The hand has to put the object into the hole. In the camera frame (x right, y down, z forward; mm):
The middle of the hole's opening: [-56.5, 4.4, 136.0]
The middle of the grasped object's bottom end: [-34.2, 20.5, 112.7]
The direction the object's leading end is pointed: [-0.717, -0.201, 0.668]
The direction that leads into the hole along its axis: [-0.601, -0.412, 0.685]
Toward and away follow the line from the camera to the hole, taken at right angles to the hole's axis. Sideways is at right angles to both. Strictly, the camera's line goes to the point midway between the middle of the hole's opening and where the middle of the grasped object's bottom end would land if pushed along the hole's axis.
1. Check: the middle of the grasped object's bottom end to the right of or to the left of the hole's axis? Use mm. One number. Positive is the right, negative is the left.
0.3
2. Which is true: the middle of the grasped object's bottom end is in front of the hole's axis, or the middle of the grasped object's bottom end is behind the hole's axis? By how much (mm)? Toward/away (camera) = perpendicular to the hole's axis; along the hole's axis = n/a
2.0 mm behind
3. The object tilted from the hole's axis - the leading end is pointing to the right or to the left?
left
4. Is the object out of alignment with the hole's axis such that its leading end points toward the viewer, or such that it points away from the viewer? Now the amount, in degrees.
7° away
